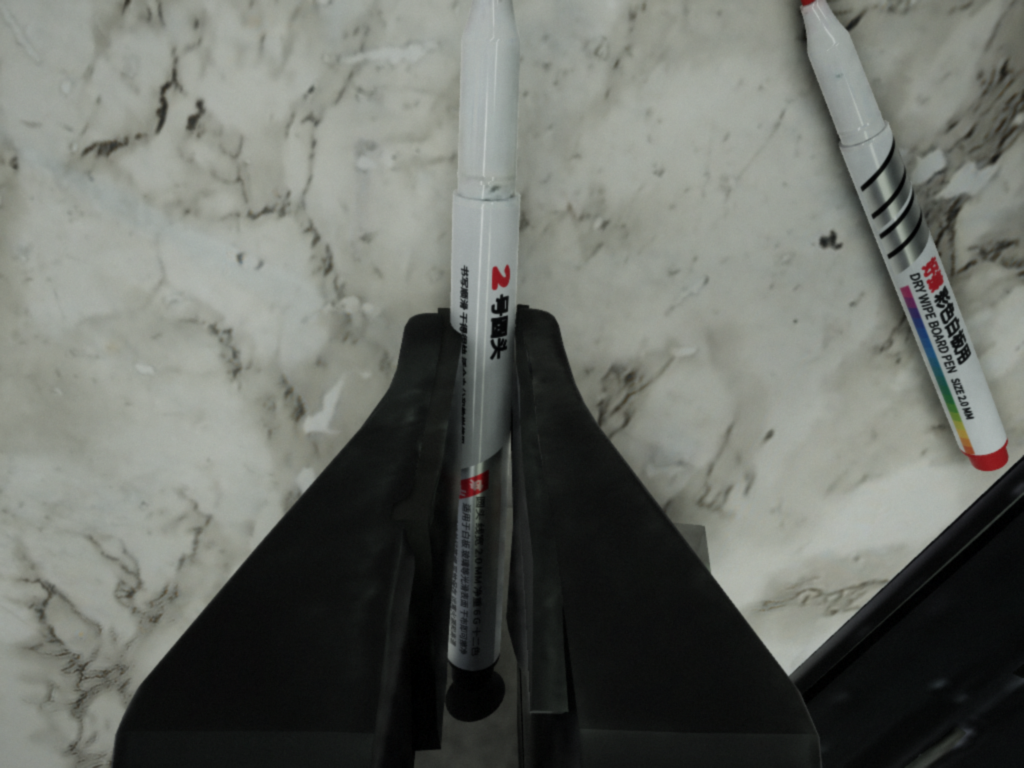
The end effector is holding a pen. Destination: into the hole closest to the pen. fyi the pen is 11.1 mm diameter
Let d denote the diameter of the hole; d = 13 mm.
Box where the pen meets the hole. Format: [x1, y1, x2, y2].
[330, 528, 570, 768]
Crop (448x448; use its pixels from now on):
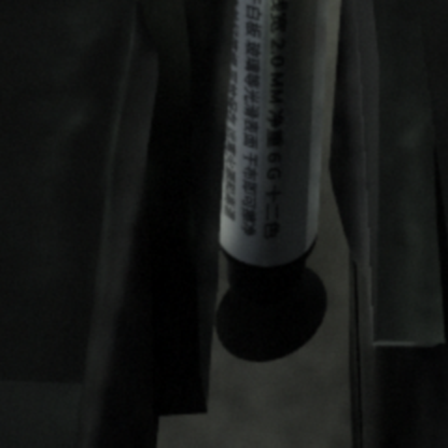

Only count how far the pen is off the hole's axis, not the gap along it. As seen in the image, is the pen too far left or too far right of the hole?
Too far right

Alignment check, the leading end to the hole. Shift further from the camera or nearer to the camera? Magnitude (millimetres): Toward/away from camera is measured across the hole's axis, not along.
2 mm nearer

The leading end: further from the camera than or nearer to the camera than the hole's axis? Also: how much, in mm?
2 mm further

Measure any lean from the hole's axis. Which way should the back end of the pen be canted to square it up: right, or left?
It should be canted left.

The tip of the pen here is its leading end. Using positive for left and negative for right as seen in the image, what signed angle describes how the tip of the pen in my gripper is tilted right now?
15.5°

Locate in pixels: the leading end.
(265, 275)

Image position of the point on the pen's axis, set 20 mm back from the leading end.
(269, 140)

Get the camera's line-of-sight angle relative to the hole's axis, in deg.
41.1

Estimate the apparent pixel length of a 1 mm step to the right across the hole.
9.1

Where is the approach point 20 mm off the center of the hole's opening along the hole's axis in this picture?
(223, 186)

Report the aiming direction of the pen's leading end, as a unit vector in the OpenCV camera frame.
[-0.05, 0.89, 0.45]

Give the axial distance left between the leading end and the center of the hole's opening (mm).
3

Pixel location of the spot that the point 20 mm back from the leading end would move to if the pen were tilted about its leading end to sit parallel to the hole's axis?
(217, 148)

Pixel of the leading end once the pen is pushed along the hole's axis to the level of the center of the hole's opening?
(273, 295)
